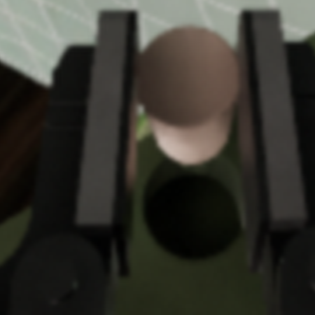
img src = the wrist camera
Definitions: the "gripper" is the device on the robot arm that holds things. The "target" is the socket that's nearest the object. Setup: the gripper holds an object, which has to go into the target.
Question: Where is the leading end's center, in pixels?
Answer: (192, 125)

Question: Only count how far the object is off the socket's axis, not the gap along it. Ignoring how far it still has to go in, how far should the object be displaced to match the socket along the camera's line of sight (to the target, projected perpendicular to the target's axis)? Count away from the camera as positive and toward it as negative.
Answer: -11.0 mm

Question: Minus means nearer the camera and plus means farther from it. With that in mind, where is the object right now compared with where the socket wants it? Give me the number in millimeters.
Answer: +11.0 mm

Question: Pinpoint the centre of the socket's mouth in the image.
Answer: (195, 201)

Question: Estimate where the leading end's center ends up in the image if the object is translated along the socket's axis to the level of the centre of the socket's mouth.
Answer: (190, 147)

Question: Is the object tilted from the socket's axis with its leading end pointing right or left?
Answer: right

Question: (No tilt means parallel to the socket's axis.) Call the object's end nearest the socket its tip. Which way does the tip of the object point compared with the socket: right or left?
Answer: Right

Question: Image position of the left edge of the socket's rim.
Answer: (143, 195)

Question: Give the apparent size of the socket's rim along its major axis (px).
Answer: 112 px

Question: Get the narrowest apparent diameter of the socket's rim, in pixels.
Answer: 105 px

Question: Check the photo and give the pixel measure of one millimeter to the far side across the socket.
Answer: 5.0

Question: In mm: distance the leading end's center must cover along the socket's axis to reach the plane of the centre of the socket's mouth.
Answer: 12.3 mm

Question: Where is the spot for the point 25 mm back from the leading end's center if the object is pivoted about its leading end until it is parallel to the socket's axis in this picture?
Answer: (197, 71)

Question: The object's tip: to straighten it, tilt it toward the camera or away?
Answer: Toward, by 3°.

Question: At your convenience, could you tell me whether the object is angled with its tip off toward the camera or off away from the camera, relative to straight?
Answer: Away
